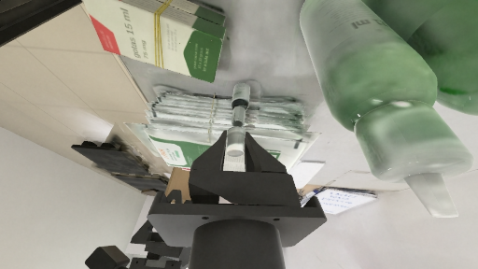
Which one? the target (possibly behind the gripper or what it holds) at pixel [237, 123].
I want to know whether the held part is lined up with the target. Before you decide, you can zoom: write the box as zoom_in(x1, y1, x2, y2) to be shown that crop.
zoom_in(180, 80, 280, 180)
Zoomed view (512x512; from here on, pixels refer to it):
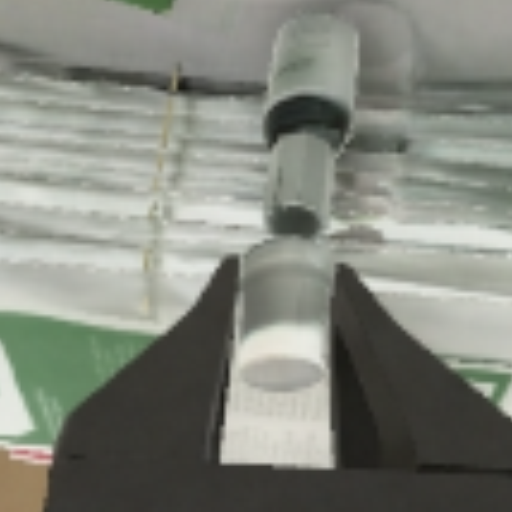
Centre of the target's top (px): [294, 223]
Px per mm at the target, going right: 3.9
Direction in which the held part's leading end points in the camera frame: [0.04, -0.83, 0.55]
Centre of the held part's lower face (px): [288, 261]
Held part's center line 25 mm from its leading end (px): [282, 356]

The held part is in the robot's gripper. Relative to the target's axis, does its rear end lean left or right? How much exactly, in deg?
Right, 2°

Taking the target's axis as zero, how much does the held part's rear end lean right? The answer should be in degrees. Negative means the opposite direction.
2

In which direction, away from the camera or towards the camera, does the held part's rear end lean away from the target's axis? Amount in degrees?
0°
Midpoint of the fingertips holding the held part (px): [285, 279]
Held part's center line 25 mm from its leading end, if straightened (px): [278, 356]
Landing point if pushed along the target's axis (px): [295, 199]
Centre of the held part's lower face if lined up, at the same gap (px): [288, 283]
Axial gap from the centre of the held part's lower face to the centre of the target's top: 19 mm

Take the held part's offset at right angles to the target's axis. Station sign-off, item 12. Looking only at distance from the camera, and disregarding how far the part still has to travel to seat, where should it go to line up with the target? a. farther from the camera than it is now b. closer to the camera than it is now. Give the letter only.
a

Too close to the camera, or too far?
Too close.
